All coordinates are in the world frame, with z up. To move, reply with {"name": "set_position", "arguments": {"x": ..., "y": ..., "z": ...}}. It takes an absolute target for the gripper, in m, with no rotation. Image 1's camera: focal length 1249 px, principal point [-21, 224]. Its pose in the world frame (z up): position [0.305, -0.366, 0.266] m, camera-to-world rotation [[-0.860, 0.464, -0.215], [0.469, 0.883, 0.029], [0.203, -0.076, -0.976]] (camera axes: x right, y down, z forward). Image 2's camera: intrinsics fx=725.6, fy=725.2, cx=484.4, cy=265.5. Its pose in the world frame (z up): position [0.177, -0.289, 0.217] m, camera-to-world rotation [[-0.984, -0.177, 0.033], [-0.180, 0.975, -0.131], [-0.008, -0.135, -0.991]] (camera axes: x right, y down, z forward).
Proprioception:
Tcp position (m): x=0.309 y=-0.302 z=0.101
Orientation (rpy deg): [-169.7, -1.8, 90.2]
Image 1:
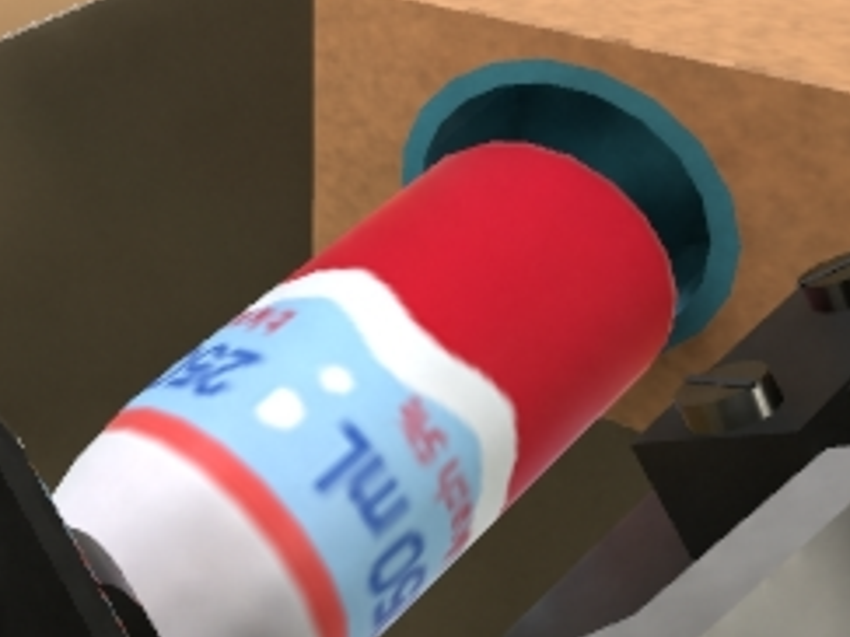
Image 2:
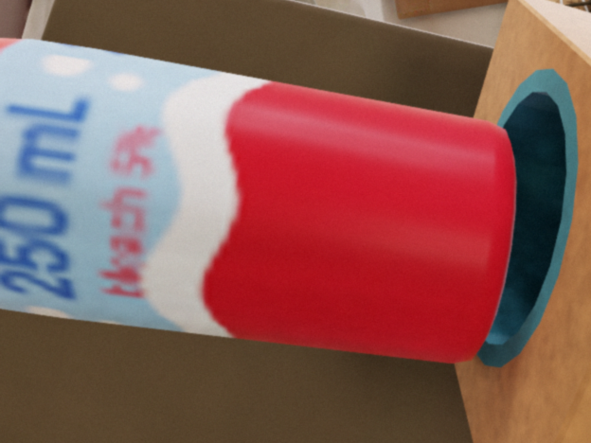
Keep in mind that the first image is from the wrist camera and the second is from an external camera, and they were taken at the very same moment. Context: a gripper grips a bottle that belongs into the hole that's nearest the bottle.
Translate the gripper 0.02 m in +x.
{"name": "set_position", "arguments": {"x": 0.329, "y": -0.302, "z": 0.101}}
